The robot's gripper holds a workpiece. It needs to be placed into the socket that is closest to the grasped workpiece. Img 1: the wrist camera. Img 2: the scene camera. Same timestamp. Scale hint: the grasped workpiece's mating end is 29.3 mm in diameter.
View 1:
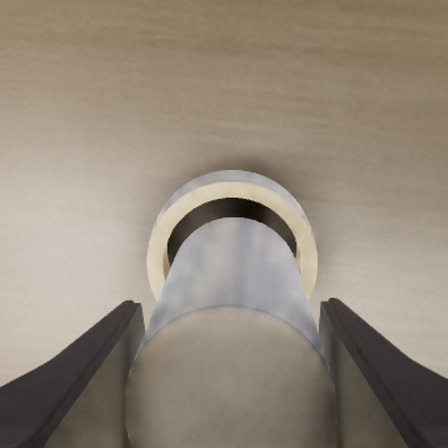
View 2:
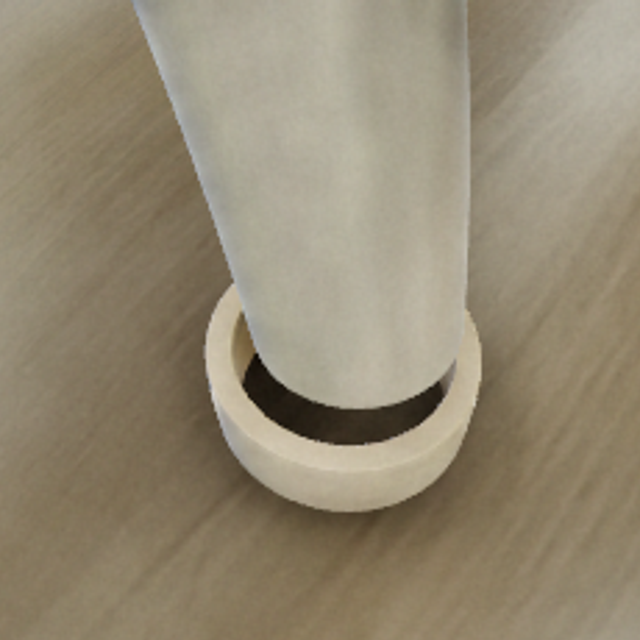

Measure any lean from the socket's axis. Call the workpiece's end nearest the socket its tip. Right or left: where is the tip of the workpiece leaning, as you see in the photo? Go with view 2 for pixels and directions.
right

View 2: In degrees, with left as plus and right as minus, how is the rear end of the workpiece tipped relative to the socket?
+5°

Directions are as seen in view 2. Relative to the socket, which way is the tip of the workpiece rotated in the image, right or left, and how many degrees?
Right, 5 degrees

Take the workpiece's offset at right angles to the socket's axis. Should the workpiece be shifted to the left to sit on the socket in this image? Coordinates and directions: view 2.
Yes

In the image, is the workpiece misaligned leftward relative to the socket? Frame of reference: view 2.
No

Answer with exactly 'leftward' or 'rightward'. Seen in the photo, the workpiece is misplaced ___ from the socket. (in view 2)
rightward

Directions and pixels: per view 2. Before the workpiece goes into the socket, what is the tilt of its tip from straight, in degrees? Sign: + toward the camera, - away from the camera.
+2°

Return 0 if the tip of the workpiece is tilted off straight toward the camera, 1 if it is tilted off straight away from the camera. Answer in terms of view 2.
0

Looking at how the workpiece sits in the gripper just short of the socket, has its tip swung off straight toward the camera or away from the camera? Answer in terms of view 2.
Its tip has swung 2° toward the camera.
